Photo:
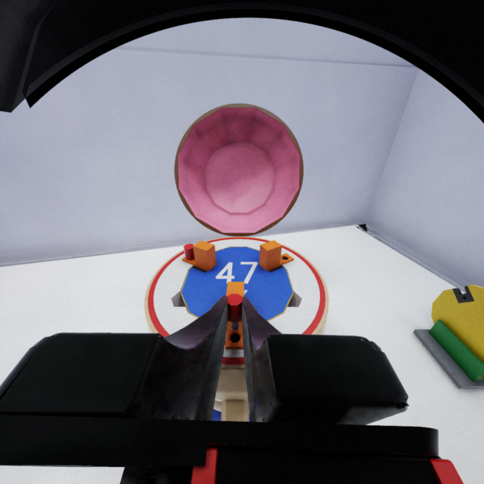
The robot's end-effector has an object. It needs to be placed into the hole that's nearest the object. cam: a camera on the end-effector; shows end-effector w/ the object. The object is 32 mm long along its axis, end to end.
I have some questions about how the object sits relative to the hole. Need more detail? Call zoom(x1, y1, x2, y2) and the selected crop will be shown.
zoom(200, 270, 300, 370)
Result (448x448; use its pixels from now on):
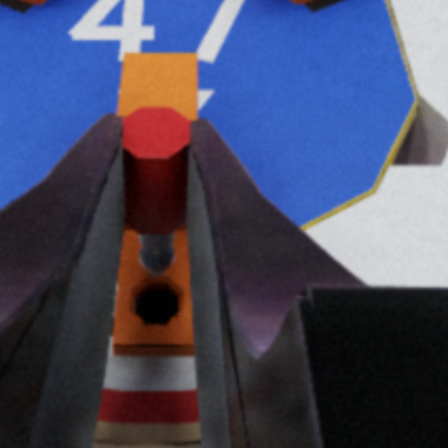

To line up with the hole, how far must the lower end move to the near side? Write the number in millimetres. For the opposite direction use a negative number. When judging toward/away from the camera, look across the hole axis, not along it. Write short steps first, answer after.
Lower end at [157, 272], hole at [156, 300]
Gap along the axis ≈ 1.4 mm
Pushed straight in, it lands at [157, 277]
Its miss has a component of 23.7 px to the far side
Scale that way ≈ 5.27 px/mm
Offset = 23.7 / 5.27 = 4.5 mm
=> 4.5

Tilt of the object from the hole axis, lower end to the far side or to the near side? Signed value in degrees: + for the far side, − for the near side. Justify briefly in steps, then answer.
Lower end at [157, 272]
30 mm back along its center line: [154, 137]
If it were straight, that would be at [153, 152]
The difference has a component of 14.9 px to the far side
At about 4.87 px/mm, that's 14.9 / 4.87 = 3.1 mm
Its rear end leans asin(3.1 / 30) = 6° that way, so its lower end points to the near side
=> -6
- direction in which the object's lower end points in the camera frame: [0.00, 0.91, 0.42]
